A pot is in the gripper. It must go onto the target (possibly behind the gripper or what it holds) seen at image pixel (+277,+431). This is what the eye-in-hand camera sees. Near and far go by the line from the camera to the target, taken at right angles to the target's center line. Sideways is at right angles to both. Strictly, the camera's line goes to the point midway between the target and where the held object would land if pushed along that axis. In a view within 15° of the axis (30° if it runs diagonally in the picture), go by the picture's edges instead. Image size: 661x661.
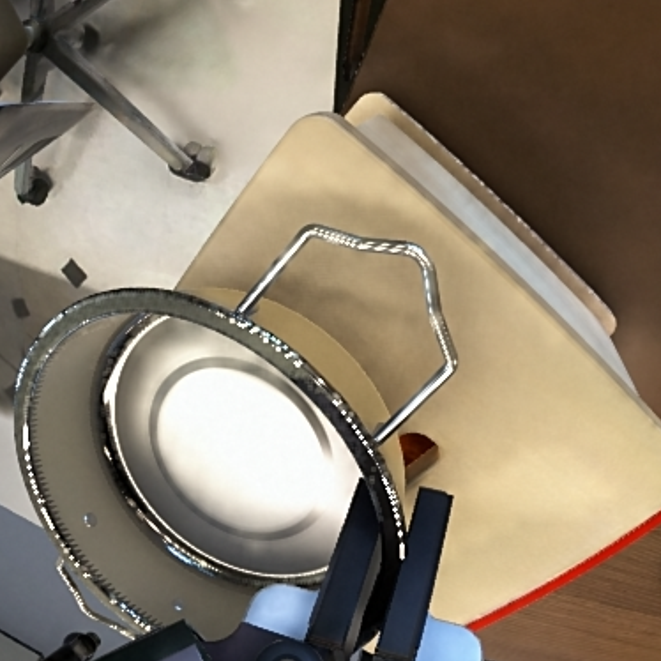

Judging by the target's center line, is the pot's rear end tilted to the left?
Yes

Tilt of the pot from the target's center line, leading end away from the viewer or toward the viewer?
Away

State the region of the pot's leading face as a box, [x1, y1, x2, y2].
[106, 291, 400, 582]

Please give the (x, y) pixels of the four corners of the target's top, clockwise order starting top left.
(310,97), (604,366), (267,600), (67,458)

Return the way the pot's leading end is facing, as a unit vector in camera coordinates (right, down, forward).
[0.25, -0.22, 0.94]

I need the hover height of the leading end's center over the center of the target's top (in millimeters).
13.4

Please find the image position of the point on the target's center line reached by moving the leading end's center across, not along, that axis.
(262,462)

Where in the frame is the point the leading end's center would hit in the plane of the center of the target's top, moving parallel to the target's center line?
(252,424)
